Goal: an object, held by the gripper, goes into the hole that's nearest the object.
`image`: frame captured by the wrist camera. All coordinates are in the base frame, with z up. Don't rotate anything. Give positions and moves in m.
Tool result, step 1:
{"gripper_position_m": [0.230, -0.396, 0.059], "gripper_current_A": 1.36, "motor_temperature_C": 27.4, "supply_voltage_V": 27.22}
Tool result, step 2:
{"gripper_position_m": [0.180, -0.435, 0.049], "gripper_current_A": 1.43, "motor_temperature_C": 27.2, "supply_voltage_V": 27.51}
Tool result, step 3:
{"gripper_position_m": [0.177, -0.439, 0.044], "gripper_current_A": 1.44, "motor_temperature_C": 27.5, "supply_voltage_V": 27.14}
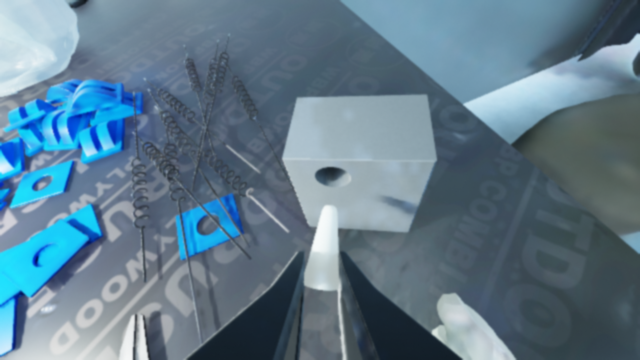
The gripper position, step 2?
[0.180, -0.435, 0.049]
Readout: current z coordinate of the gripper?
0.044 m
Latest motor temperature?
27.5 C
